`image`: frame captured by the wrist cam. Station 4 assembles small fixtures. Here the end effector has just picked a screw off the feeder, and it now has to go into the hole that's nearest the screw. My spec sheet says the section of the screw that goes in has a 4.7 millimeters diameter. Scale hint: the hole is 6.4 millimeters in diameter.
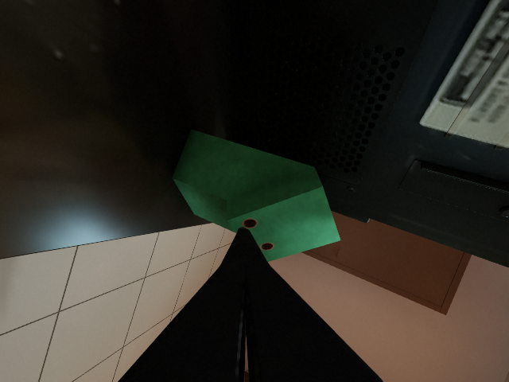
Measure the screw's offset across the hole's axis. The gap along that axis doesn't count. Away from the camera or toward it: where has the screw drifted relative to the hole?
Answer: Away from it
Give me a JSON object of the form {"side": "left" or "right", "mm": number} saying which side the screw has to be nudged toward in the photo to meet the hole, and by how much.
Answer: {"side": "right", "mm": 4}
